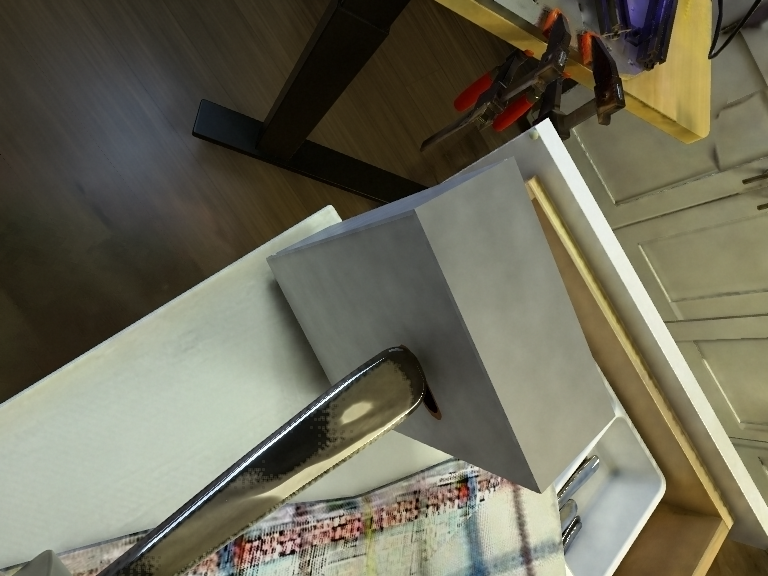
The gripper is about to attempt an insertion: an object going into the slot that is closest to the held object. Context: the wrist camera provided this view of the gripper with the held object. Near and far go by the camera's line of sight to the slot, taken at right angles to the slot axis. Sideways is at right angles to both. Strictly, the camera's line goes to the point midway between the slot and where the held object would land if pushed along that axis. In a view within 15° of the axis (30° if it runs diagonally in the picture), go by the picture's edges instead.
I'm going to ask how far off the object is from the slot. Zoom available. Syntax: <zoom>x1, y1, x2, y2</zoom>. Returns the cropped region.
<zoom>190, 260, 480, 550</zoom>
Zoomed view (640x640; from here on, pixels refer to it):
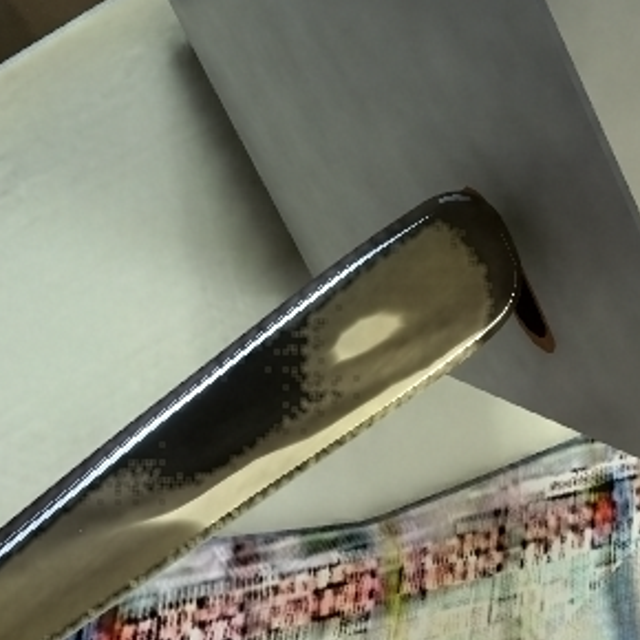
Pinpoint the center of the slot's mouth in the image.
[507, 270]
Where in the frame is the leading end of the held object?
[507, 233]
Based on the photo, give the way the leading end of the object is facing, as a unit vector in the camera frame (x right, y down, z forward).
[0.75, -0.45, 0.49]
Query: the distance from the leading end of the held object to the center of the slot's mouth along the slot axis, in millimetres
1.1 mm
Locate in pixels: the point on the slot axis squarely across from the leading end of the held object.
[501, 275]
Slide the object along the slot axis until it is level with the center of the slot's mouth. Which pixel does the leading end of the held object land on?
[513, 229]
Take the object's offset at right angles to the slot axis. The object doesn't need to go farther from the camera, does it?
Yes, it does.
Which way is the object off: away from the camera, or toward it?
toward
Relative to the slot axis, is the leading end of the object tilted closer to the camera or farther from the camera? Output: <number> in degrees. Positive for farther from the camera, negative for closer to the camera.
+3
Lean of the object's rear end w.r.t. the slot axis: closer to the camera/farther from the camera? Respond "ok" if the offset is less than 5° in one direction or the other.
ok
